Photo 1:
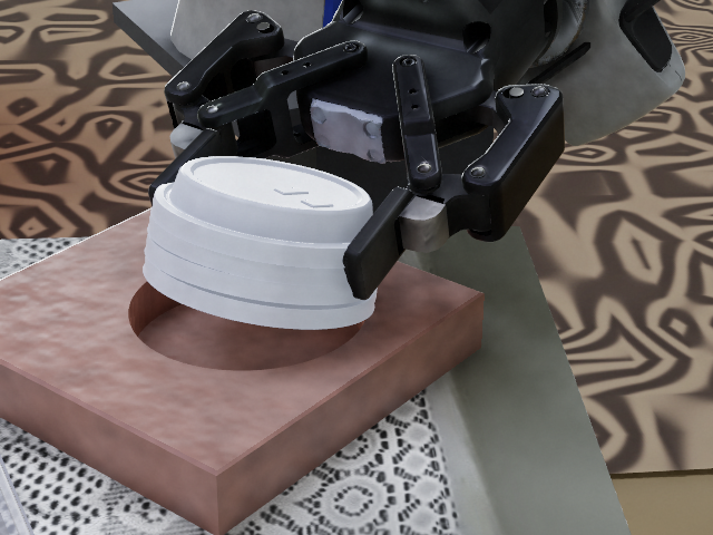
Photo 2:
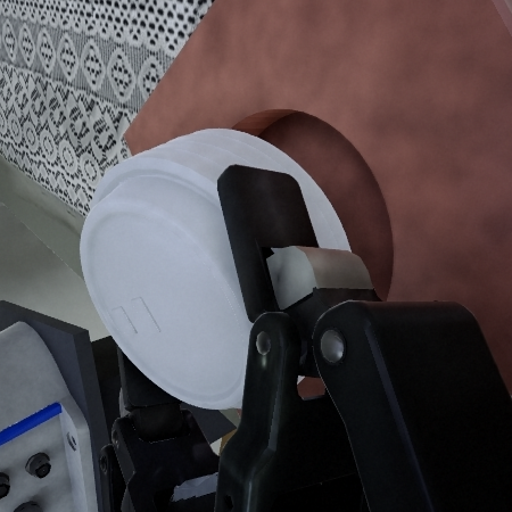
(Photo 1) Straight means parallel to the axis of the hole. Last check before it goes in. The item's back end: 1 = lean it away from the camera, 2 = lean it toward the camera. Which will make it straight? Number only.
2
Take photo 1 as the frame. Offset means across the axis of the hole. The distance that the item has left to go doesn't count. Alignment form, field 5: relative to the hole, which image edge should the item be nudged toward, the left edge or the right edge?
Left edge
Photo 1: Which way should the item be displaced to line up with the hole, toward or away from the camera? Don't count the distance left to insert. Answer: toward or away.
away
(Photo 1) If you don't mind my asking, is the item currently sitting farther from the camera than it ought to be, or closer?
closer
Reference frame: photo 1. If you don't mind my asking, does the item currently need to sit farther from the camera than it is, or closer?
farther
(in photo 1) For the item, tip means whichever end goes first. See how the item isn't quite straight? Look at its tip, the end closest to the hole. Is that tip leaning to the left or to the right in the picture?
Left
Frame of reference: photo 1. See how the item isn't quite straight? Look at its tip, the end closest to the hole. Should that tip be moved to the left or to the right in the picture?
Right
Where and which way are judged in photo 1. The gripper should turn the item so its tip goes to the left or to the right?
So the tip goes to the right.
